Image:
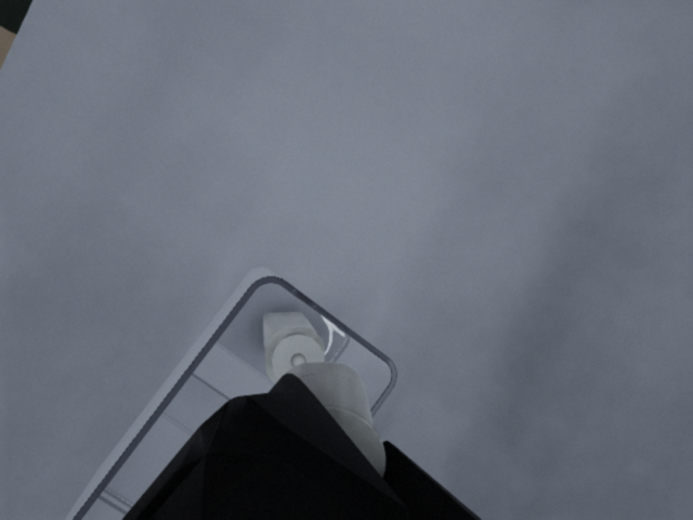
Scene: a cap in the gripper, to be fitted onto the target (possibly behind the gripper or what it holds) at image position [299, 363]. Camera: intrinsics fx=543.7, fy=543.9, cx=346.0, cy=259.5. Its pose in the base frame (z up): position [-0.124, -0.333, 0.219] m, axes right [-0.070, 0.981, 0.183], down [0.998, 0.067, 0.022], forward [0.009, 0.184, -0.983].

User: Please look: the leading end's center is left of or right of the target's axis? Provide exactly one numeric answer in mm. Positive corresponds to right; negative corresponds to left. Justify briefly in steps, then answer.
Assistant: Leading end at (321, 402), target at (299, 363)
Gap along the axis ≈ 56.4 mm
Pushed straight on, it lands at (299, 358)
Its miss has a component of 0.4 px right
Scale that way ≈ 2.8 px/mm
Offset = 0.4 / 2.8 = 0.1 mm
=> 0.1

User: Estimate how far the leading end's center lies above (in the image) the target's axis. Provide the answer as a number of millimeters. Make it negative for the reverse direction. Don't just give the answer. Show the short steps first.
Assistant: Leading end at (321, 402), target at (299, 363)
Gap along the axis ≈ 56.4 mm
Pushed straight on, it lands at (299, 358)
Its miss has a component of 4.6 px up in the image
Scale that way ≈ 2.79 px/mm
Offset = 4.6 / 2.79 = 1.6 mm
=> 1.6

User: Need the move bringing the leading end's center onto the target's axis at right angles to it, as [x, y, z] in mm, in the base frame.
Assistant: [1.6, 0.0, 0.0]

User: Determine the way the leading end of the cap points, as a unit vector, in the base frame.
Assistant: [-0.23, 0.11, -0.97]

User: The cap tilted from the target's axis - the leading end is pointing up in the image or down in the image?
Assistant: Up

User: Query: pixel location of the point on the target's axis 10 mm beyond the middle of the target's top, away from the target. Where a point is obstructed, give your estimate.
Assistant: (301, 369)

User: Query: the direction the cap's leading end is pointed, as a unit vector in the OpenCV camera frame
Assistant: [-0.06, -0.25, 0.97]

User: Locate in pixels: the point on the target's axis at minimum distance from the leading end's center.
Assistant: (320, 409)
